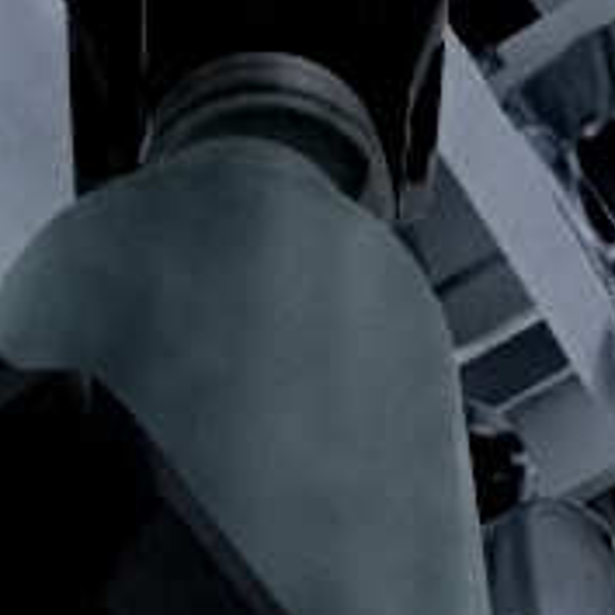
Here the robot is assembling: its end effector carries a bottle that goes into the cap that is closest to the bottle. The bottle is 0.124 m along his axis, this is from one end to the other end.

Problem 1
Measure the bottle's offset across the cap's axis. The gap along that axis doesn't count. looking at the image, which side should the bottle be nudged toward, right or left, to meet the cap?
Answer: right
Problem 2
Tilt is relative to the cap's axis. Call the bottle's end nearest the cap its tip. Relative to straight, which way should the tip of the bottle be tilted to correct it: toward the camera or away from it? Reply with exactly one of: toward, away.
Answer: away
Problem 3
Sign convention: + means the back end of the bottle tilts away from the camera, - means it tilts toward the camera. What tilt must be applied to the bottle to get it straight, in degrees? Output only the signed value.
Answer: -2
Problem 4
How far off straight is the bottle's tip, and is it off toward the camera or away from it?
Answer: 2°, toward the camera
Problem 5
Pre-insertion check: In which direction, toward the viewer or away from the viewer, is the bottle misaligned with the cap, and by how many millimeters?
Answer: Away from the viewer, 1.7 mm
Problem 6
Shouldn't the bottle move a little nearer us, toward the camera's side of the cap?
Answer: Yes
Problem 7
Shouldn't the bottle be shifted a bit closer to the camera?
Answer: Yes
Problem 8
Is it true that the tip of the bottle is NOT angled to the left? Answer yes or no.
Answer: yes
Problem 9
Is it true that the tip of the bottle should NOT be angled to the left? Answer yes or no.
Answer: no
